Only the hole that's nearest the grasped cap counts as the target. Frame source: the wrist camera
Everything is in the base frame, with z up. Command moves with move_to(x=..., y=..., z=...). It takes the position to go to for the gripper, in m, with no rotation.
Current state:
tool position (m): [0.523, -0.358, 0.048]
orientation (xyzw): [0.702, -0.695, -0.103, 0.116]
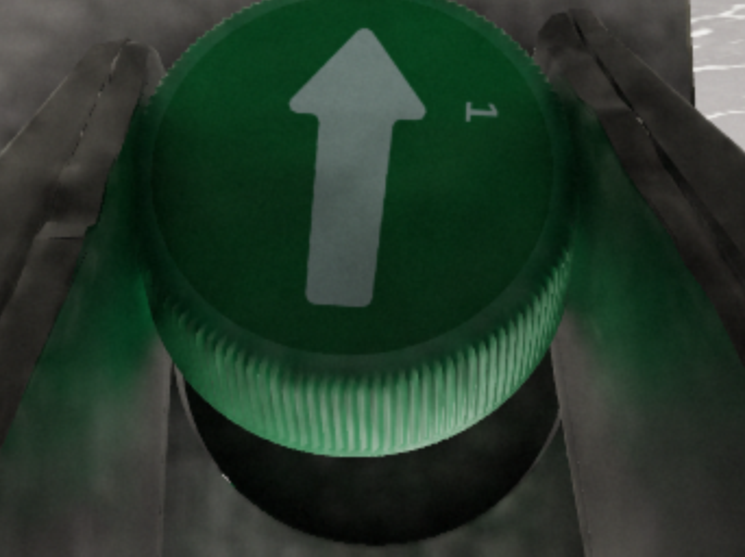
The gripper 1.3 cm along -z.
move_to(x=0.523, y=-0.358, z=0.035)
